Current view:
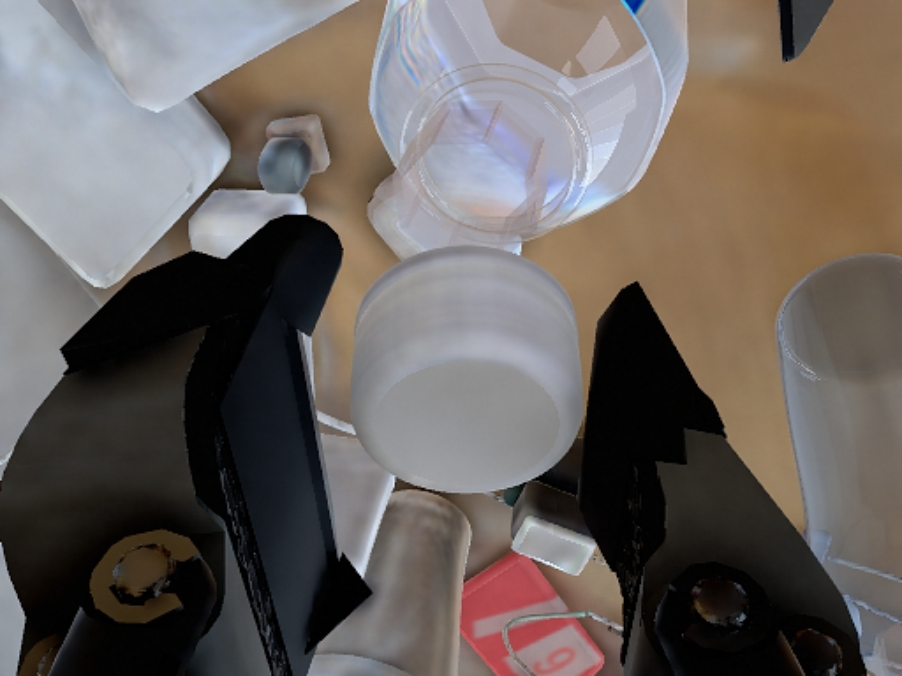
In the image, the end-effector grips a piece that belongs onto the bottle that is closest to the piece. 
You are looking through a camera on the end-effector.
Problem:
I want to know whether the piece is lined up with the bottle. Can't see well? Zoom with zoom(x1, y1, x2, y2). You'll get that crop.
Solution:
zoom(300, 40, 730, 470)
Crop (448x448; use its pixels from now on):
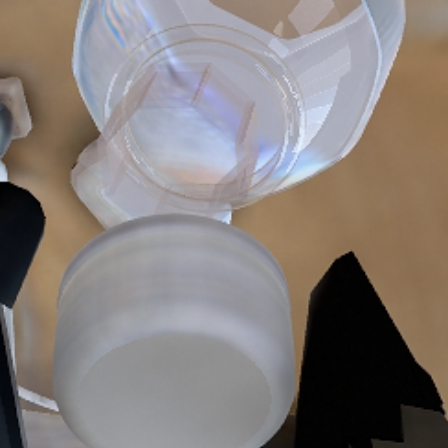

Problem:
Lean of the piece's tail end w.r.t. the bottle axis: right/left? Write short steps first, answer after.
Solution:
Leading end at (173, 302)
10 mm back along its center line: (173, 357)
If it were straight, that would be at (157, 350)
The difference has a component of 17.9 px right
At about 8.15 px/mm, that's 17.9 / 8.15 = 2.2 mm
Its tail end leans asin(2.2 / 10) = 13° that way, so its leading end points left
Final answer: right

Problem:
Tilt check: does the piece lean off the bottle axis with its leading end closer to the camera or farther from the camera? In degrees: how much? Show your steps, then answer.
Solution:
Leading end at (173, 302)
10 mm back along its center line: (173, 357)
If it were straight, that would be at (157, 350)
The difference has a component of 3.2 px farther from the camera
At about 6.21 px/mm, that's 3.2 / 6.21 = 0.5 mm
Its tail end leans asin(0.5 / 10) = 3° that way, so its leading end points closer to the camera
Final answer: 3 degrees closer

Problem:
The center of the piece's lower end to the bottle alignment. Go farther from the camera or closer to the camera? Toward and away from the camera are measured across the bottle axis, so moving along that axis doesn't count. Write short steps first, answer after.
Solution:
Leading end at (173, 302), bottle at (171, 169)
Gap along the axis ≈ 30.6 mm
Pushed straight on, it lands at (210, 187)
Its miss has a component of 3.7 px farther from the camera
Scale that way ≈ 5.65 px/mm
Offset = 3.7 / 5.65 = 0.7 mm
Final answer: closer

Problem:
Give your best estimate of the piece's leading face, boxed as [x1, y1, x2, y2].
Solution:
[58, 211, 288, 380]

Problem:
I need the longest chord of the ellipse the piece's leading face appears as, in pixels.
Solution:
230

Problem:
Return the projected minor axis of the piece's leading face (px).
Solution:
169

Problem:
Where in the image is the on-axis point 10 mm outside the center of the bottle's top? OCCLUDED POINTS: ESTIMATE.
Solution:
(158, 201)

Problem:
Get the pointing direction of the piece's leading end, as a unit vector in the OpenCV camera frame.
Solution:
[0.00, -0.68, 0.73]
